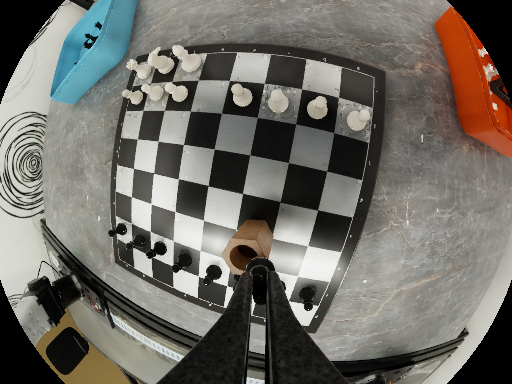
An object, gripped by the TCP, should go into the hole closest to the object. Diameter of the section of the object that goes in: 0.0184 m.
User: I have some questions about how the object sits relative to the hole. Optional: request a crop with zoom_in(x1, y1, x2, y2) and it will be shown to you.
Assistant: zoom_in(210, 180, 330, 300)
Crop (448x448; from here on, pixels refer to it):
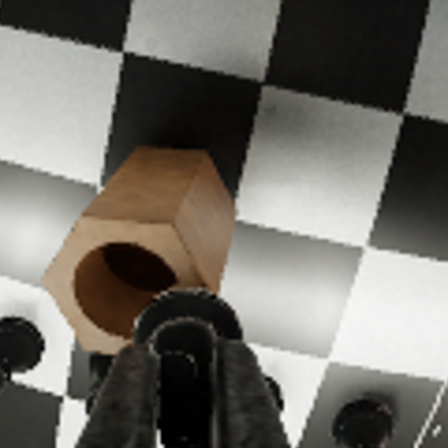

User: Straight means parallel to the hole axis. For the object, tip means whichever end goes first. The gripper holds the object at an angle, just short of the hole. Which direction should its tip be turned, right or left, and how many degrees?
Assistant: Right, 7 degrees

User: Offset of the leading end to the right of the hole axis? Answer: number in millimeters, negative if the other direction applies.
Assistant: 12

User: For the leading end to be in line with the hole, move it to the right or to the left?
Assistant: left

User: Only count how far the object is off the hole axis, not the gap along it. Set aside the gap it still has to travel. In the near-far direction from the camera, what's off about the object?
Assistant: It's too far from the camera.

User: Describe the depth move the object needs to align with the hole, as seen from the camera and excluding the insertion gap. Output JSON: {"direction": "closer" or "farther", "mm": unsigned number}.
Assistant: {"direction": "closer", "mm": 2}

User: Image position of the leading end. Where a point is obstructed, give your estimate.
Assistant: (188, 329)

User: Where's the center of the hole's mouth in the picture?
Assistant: (125, 292)

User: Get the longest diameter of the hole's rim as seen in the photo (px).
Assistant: 111

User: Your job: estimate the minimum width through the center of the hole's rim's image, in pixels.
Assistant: 93

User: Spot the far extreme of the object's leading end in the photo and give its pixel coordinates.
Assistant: (171, 368)

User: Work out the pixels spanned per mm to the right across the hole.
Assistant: 5.8

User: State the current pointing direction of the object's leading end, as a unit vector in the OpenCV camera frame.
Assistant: [0.04, -0.14, 0.99]

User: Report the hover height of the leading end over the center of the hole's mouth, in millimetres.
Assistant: 2

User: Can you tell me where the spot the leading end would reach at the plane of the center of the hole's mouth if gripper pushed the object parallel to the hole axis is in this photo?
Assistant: (189, 325)

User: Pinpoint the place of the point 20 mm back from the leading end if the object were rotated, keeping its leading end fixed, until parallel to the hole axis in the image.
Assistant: (167, 396)
